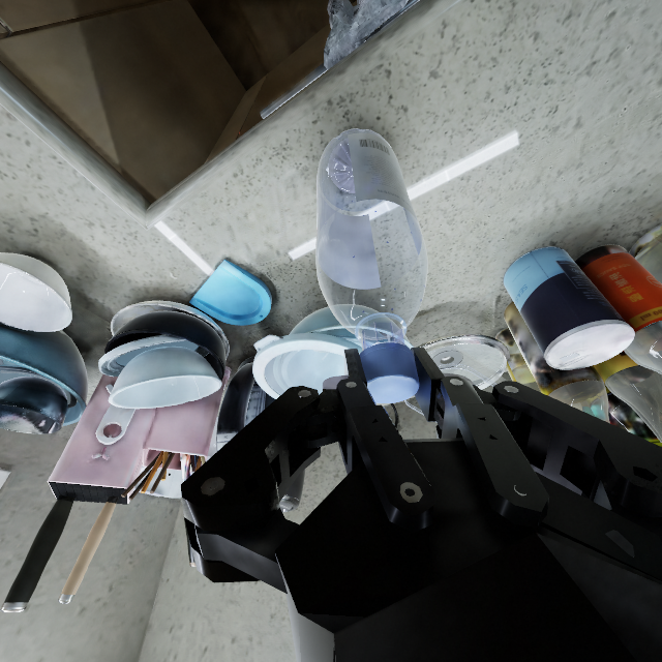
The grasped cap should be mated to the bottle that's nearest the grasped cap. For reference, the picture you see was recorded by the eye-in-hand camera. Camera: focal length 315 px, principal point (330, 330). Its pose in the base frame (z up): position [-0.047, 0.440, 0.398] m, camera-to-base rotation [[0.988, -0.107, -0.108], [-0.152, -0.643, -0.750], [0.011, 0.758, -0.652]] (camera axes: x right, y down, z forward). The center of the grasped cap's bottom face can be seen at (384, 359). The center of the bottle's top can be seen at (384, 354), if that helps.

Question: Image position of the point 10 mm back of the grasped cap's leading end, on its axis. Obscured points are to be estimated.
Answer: (387, 375)
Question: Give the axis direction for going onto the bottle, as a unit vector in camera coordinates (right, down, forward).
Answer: [-0.01, -0.76, 0.65]
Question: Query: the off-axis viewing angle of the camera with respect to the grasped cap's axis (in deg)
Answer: 56
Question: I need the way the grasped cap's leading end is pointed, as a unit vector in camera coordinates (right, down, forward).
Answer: [-0.02, -0.77, 0.64]
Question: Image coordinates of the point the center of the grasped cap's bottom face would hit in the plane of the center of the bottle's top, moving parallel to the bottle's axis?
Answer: (383, 348)
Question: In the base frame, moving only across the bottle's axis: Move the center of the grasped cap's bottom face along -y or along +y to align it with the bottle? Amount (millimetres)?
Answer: 6 mm -y
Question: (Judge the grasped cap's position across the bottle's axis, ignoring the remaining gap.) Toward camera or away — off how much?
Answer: 6 mm toward the camera.
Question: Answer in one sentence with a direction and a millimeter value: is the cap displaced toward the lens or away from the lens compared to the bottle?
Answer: It is displaced 6 mm toward the lens.
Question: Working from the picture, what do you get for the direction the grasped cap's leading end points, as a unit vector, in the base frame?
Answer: [0.00, 0.02, -1.00]
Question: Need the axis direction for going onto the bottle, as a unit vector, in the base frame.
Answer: [0.00, 0.00, -1.00]
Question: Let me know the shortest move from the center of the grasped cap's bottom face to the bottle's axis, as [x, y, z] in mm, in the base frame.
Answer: [0.3, -5.6, 0.0]
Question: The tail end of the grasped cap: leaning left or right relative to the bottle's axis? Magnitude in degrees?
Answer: 0°
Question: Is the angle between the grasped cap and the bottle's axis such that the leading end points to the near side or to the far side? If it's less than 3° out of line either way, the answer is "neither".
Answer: neither
